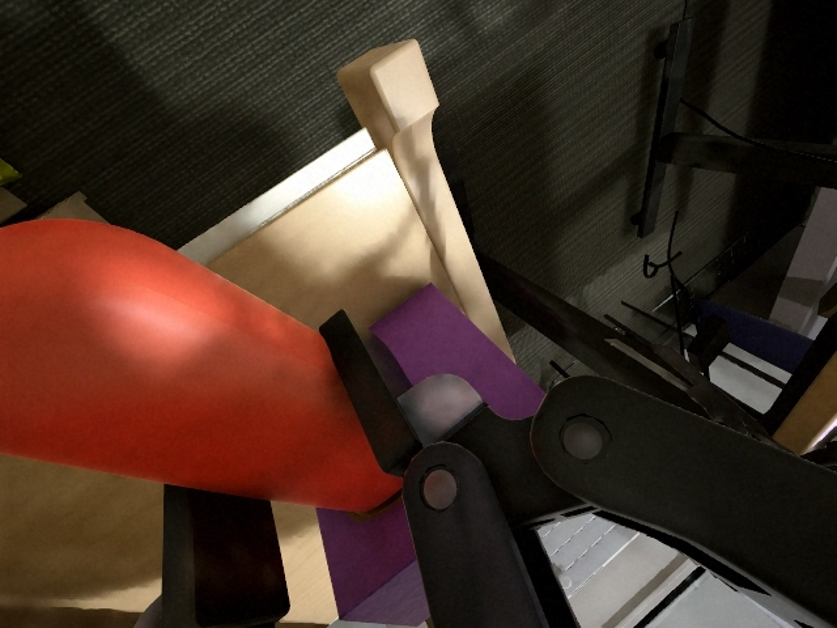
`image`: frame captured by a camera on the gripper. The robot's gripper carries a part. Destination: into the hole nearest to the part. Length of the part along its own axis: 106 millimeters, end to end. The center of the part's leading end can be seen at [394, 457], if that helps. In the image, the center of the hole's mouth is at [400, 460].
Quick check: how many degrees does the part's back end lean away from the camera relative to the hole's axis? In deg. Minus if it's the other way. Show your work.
Leading end at [394, 457]
50 mm back along its center line: [290, 418]
If it were straight, that would be at [299, 384]
The difference has a component of 12.5 px closer to the camera
At about 2.6 px/mm, that's 12.5 / 2.6 = 4.8 mm
Its back end leans asin(4.8 / 50) = 6° that way, so its leading end points farther from the camera
=> -6
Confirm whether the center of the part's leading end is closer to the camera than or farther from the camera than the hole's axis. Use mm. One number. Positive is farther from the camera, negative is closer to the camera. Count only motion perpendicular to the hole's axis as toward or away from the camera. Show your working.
Leading end at [394, 457], hole at [400, 460]
Gap along the axis ≈ 3.9 mm
Pushed straight in, it lands at [399, 461]
Its miss has a component of 0.2 px farther from the camera
Scale that way ≈ 2.43 px/mm
Offset = 0.2 / 2.43 = 0.1 mm
=> 0.1
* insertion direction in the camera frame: [0.42, 0.63, 0.66]
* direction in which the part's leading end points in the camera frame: [0.42, 0.49, 0.76]
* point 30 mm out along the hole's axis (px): [354, 423]
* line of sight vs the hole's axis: 34°
